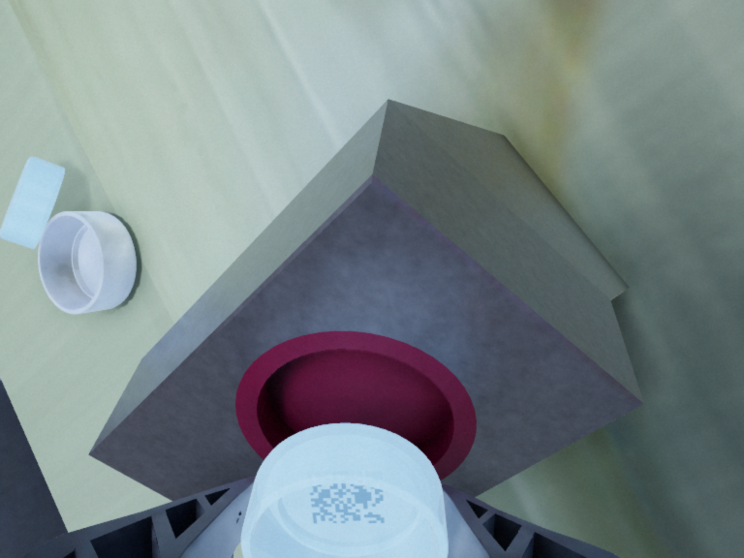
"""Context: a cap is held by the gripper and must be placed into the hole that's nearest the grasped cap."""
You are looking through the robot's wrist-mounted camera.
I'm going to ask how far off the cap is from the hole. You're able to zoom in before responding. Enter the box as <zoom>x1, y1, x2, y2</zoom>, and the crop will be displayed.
<zoom>220, 238, 540, 558</zoom>
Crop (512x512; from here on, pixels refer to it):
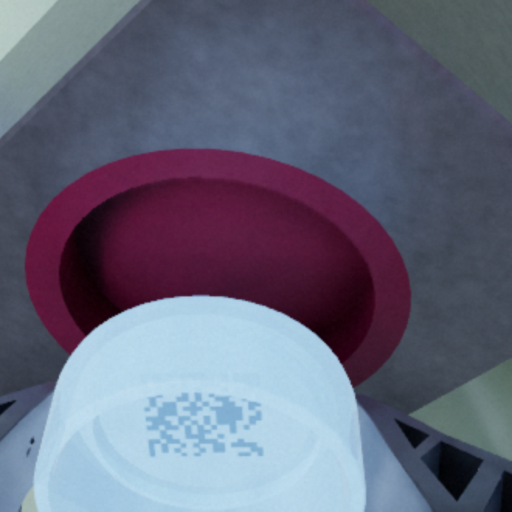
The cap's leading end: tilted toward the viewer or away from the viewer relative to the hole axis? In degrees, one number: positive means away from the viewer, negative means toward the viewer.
7
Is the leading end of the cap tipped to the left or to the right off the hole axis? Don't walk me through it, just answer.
Left
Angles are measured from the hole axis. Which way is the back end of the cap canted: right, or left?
It's canted right.
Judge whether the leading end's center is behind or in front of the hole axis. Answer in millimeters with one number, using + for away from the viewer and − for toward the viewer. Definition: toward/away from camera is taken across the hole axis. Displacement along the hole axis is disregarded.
4.7
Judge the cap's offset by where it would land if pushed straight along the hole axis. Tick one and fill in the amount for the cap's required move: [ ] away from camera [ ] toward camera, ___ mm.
Toward camera, 4.7 mm
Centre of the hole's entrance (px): x=215, y=296
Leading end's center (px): x=206, y=404
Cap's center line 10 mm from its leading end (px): x=200, y=480
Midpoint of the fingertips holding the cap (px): x=206, y=408
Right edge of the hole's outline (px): x=372, y=320
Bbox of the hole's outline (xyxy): [59, 177, 374, 395]
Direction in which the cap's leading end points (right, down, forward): [0.02, -0.48, 0.88]
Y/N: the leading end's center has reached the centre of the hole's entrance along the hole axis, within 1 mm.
No
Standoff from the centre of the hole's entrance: 11.0 mm
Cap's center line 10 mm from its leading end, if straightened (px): x=193, y=488
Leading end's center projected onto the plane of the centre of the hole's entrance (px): x=218, y=324
